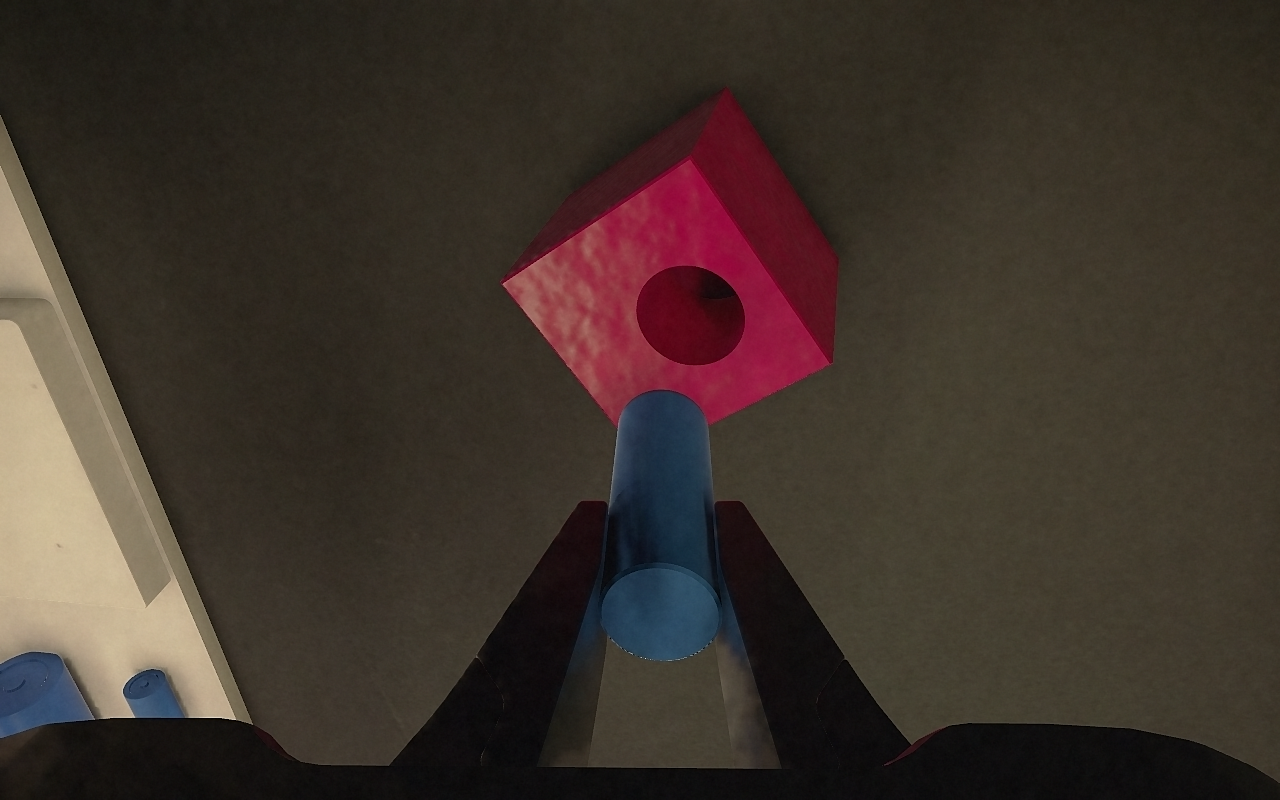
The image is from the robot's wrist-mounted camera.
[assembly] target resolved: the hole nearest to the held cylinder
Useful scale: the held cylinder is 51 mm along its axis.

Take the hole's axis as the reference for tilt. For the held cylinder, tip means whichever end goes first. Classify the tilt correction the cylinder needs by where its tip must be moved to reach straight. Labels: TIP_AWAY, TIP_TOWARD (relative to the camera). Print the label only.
TIP_TOWARD
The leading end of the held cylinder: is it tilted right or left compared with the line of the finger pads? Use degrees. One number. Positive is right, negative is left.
1
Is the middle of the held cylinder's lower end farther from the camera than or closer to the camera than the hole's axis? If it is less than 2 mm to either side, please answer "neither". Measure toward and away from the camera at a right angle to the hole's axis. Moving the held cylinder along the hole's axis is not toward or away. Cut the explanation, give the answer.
Farther
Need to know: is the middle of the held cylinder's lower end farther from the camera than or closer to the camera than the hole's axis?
Farther
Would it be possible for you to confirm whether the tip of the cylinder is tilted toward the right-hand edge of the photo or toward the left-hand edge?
It is tilted toward the left-hand edge.
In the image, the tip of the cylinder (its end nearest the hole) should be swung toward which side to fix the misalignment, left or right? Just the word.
right
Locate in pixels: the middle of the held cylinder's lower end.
[663, 429]
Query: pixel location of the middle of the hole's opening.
[690, 316]
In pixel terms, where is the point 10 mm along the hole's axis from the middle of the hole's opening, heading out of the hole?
[681, 341]
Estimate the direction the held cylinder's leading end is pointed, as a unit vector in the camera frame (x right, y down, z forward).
[0.03, -0.45, 0.89]
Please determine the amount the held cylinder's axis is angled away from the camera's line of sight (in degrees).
28
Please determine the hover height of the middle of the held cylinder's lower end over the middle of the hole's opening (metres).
0.020
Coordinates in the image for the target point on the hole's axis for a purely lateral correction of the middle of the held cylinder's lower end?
[672, 367]
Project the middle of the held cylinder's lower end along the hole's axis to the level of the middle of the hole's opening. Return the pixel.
[681, 374]
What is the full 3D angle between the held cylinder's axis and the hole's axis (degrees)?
11
